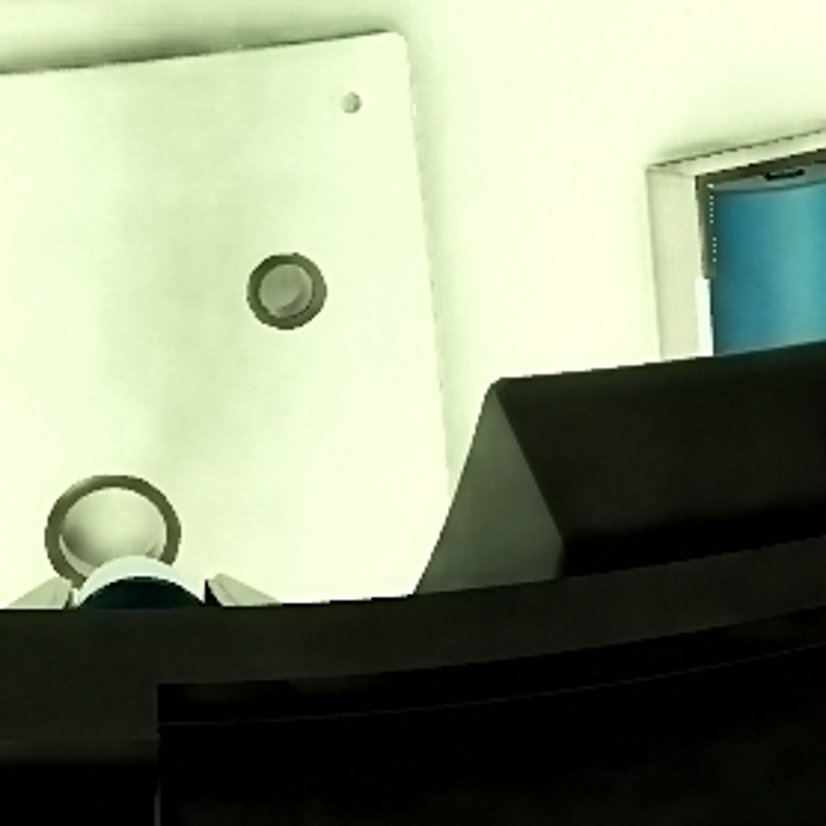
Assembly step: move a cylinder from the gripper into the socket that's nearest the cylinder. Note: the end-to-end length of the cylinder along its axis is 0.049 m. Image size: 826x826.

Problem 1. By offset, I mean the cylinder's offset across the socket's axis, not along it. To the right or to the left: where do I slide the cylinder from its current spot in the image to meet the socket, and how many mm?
To the left, 1.0 mm
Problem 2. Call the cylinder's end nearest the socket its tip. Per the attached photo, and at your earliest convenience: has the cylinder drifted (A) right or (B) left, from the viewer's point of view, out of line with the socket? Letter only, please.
A
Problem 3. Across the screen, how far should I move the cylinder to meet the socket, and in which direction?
1.0 mm to the left
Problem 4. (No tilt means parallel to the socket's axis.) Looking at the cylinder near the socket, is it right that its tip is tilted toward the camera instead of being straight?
No
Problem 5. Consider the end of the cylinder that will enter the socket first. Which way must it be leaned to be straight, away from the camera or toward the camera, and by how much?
Toward the camera, 18°
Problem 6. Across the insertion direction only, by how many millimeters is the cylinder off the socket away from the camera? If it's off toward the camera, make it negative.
-1.6 mm
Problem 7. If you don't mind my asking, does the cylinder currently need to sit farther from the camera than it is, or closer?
farther
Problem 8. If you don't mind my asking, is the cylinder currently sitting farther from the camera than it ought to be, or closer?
closer
